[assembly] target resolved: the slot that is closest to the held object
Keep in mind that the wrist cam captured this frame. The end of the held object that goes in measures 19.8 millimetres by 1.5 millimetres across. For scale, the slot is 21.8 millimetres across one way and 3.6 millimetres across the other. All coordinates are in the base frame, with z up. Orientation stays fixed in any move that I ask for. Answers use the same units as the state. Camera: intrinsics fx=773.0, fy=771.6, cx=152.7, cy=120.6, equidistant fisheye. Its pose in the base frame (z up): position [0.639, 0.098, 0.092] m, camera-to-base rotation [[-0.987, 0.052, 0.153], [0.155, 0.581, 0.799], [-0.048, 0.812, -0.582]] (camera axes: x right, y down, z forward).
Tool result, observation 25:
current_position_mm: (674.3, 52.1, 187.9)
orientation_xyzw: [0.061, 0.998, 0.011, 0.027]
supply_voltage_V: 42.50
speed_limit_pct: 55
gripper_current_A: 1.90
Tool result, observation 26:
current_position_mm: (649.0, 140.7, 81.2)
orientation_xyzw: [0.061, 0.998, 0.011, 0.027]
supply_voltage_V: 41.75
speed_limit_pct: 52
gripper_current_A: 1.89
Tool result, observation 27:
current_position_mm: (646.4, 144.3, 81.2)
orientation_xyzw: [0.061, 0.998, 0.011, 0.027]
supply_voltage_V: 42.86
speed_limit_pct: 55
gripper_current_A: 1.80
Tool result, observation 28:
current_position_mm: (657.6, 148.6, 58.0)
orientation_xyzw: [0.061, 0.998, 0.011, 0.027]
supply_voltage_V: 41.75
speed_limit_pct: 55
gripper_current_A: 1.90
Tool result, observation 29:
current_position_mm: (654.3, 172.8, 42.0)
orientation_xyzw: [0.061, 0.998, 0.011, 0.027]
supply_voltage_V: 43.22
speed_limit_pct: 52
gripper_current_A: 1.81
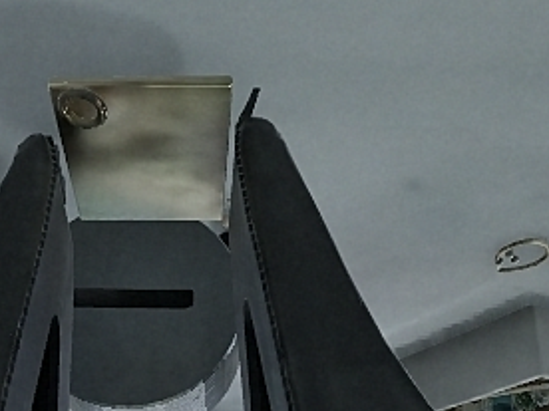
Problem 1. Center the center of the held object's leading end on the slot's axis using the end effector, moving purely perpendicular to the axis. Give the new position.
(660.8, 172.3, 40.2)

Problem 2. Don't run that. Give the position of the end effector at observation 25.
(674.3, 52.1, 187.9)

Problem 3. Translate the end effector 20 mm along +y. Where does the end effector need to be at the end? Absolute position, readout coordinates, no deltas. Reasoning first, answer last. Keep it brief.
Now at (654.3, 172.8, 42.0)
Move by (0.0, 20.0, 0.0)
x: 654.3 + 0.0 = 654.3
y: 172.8 + 20.0 = 192.8
z: 42.0 + 0.0 = 42.0
Final answer: (654.3, 192.8, 42.0)
